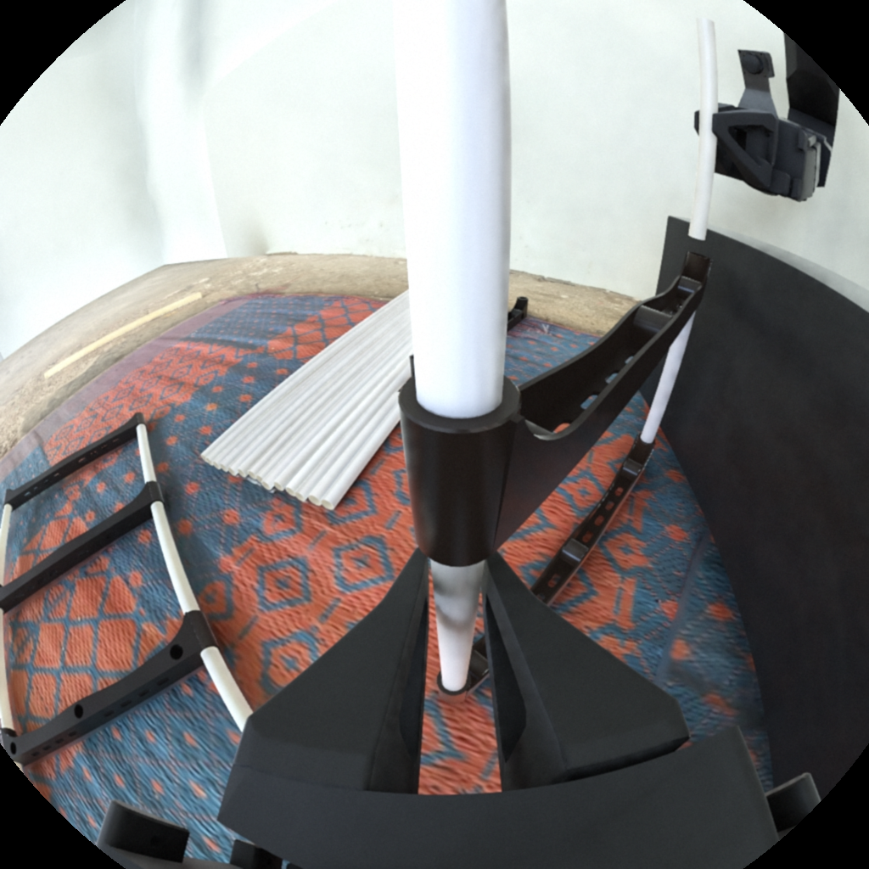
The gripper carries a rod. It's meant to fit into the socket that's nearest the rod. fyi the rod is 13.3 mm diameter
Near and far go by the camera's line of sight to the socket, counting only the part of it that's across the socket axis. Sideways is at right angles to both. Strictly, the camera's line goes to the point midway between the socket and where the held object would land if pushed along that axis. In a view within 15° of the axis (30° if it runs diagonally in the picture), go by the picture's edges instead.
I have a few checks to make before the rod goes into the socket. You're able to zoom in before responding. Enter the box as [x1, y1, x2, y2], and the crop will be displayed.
[640, 180, 740, 280]
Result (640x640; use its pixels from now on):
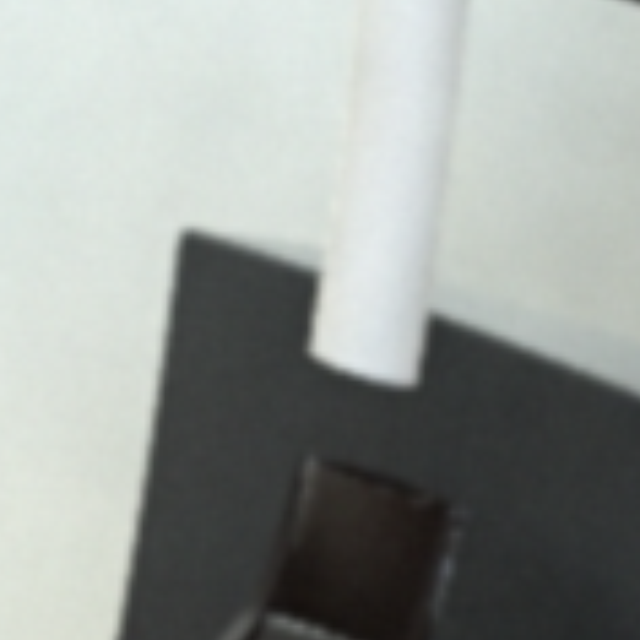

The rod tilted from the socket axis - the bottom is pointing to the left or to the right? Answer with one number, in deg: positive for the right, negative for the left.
0

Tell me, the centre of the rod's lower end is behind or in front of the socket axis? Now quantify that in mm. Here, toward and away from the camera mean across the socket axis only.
Unclear from this view: probably between 19.0 mm in front and 7.0 mm behind. I'd look again from closer, or from another side.
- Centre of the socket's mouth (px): [380, 482]
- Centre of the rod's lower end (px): [363, 366]
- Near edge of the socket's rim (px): [380, 488]
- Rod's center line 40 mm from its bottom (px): [407, 51]
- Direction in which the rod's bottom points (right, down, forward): [0.09, 0.72, 0.69]
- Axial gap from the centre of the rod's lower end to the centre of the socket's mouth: 14.0 mm
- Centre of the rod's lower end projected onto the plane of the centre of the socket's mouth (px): [345, 474]
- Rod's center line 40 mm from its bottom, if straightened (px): [405, 50]
